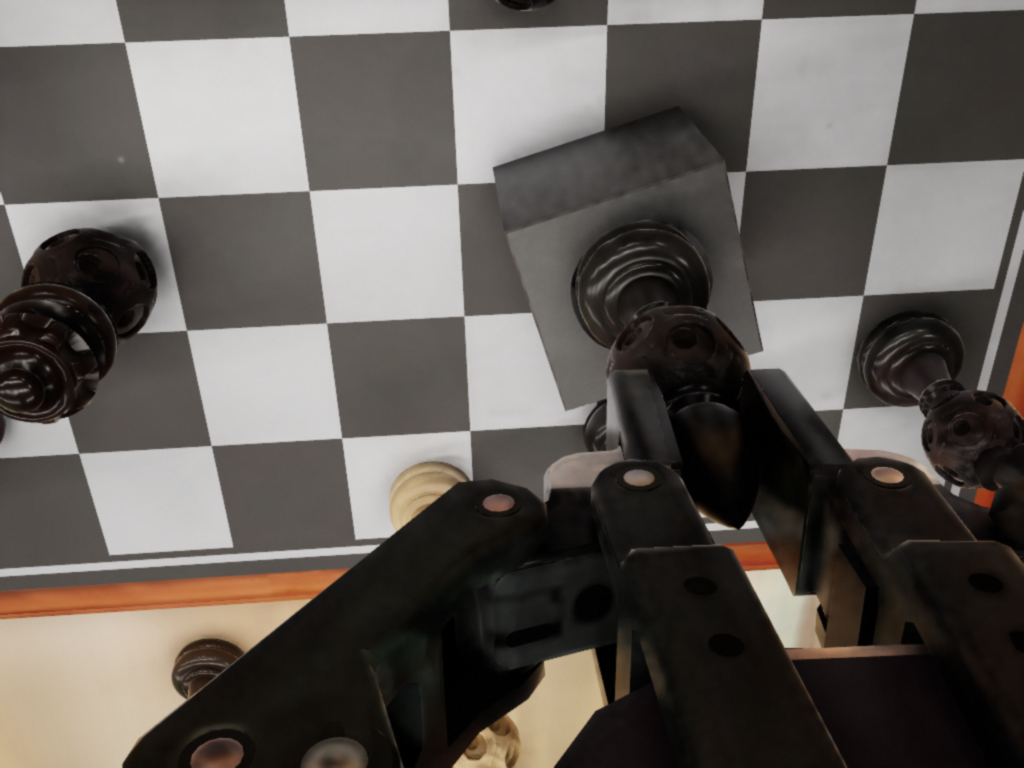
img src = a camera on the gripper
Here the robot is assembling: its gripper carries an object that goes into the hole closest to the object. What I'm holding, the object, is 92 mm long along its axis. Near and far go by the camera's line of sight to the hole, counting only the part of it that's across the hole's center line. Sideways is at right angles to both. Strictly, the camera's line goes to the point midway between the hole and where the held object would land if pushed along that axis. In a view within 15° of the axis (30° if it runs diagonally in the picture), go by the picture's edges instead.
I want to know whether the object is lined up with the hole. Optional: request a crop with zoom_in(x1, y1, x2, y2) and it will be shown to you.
zoom_in(280, 100, 910, 730)
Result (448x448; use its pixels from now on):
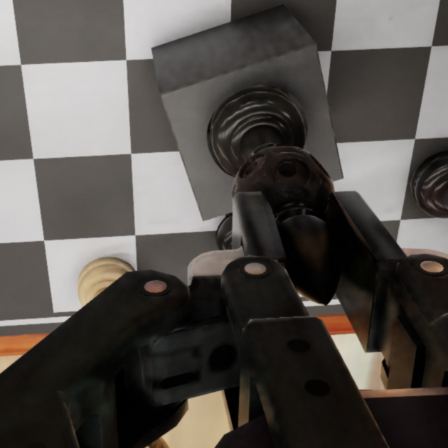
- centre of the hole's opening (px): (257, 134)
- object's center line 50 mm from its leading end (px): (283, 206)
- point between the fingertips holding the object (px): (294, 227)
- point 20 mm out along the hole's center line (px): (270, 162)
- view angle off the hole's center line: 27.6 deg
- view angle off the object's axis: 25.6 deg
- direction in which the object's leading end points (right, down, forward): [-0.04, -0.50, 0.87]
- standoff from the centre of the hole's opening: 4.8 mm
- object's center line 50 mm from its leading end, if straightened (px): (289, 207)
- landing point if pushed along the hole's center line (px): (251, 121)

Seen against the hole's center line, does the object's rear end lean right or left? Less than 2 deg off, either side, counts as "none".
none

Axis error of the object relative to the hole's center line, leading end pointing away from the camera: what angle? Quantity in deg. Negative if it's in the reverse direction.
+1.3

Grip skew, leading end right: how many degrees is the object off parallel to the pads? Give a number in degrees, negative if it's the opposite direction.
-1.5

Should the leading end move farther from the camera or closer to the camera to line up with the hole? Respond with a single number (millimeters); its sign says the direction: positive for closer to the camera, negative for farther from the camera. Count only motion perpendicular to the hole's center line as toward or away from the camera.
-5.4

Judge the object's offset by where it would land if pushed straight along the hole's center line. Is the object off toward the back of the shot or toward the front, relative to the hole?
Toward the front
